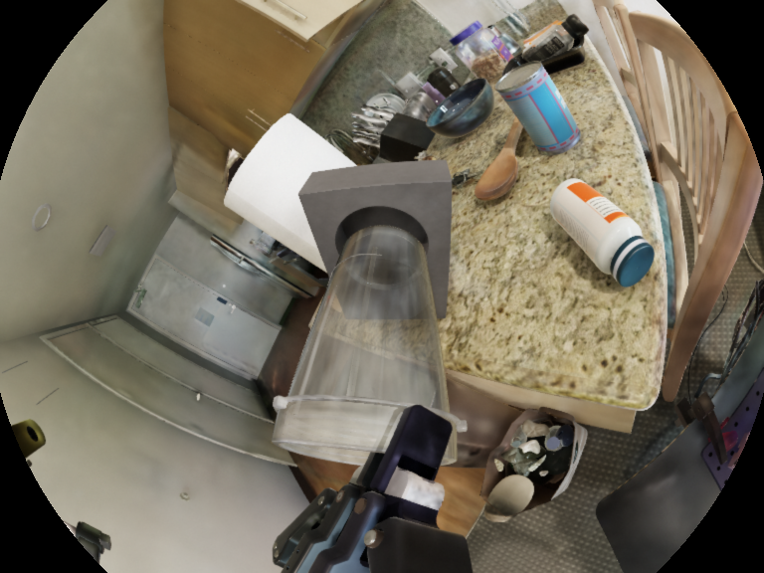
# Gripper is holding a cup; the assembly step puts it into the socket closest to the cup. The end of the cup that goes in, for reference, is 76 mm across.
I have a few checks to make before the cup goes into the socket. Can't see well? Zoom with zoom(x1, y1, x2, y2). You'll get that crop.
zoom(200, 130, 600, 530)
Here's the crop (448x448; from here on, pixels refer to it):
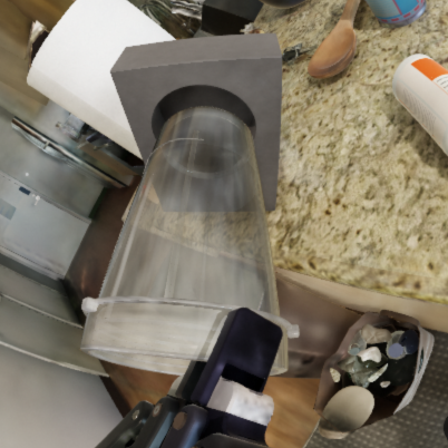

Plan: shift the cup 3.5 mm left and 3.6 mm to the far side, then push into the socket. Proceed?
Not yet. That move goes the wrong way. Move the cup 3.5 mm left and 3.6 mm to the near side. Then guide it straight in.

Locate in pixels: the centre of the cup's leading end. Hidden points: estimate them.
(206, 142)

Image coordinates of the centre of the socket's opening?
(203, 129)

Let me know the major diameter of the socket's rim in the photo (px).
105

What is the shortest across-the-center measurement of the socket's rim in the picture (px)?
80

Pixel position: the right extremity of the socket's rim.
(255, 136)

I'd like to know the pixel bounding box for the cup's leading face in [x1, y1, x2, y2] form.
[160, 105, 252, 173]

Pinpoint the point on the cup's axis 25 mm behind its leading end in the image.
(203, 166)

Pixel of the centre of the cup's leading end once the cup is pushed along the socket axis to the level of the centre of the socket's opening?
(207, 133)
